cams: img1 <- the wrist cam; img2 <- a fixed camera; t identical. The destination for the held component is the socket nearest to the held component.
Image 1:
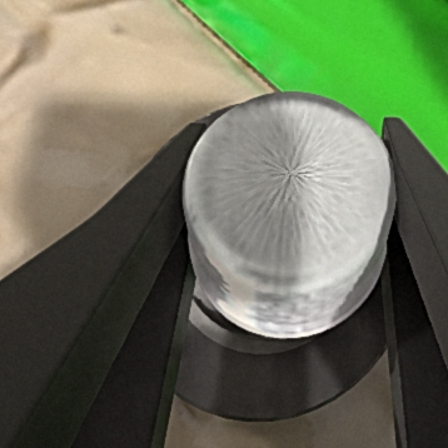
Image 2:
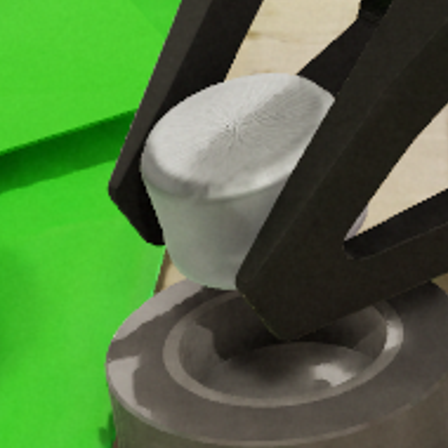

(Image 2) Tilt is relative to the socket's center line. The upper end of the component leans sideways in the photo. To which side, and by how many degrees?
Left, 9.5°

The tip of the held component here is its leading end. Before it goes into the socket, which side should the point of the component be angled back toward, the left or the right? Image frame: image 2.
It should be angled back toward the left.

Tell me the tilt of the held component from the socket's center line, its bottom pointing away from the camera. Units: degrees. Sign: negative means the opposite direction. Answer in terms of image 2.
7.1

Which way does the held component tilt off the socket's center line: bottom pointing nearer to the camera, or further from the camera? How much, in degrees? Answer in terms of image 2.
7.1° further

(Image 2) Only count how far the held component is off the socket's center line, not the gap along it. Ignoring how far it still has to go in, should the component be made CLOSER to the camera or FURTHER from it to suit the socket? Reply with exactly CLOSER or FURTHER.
CLOSER
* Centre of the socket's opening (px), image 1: (267, 238)
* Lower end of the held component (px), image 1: (289, 230)
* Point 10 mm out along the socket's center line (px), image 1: (266, 224)
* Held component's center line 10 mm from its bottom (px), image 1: (290, 200)
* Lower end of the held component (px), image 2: (267, 222)
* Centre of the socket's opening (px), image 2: (281, 340)
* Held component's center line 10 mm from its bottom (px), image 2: (249, 171)
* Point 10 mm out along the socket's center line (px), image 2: (274, 285)
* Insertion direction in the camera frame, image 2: [0.20, 0.85, 0.49]
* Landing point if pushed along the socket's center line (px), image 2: (280, 324)
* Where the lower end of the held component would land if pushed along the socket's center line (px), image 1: (287, 254)
